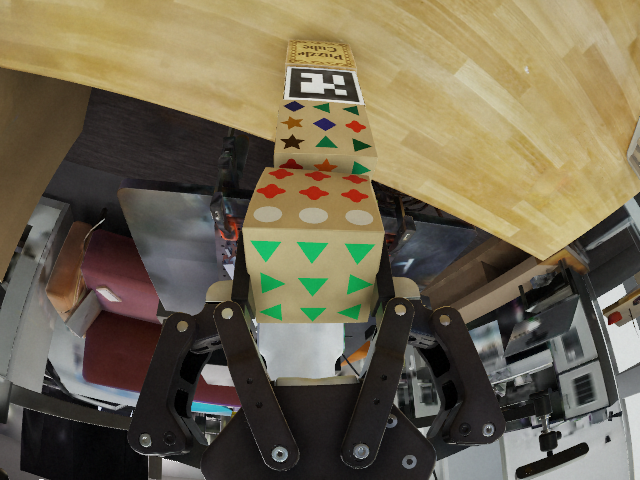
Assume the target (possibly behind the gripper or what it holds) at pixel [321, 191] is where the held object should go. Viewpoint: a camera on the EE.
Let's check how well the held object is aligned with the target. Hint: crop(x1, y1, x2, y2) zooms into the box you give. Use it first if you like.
crop(190, 80, 430, 320)
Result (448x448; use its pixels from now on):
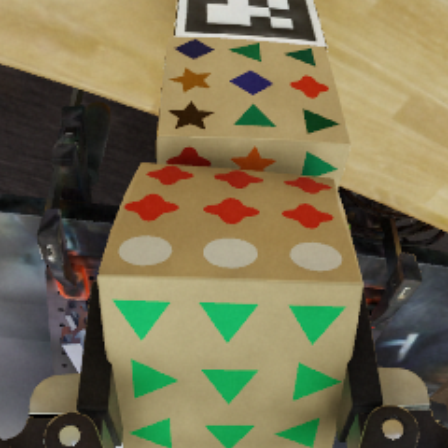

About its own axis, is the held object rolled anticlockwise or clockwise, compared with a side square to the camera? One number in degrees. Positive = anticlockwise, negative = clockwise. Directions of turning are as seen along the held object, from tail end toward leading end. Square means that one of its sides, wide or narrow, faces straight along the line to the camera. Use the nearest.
-7

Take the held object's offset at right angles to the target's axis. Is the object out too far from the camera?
Yes

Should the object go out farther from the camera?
No

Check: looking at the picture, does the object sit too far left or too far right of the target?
Too far left

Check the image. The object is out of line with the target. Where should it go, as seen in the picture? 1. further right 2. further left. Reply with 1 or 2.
1

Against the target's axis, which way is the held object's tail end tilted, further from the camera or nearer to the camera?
Nearer

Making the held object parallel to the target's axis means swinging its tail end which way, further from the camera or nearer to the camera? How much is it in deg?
Further, 19°

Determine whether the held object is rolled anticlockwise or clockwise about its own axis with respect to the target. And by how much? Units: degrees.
Clockwise, 1°

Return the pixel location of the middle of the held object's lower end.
(227, 252)

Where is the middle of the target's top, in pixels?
(245, 208)

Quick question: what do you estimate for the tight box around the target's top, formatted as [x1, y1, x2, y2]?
[155, 136, 352, 266]

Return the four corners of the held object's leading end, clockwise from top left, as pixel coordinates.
(136, 161), (334, 177), (303, 328), (134, 318)

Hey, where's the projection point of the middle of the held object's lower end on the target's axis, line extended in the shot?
(247, 244)

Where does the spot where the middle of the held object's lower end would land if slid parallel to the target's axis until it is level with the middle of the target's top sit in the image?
(226, 216)
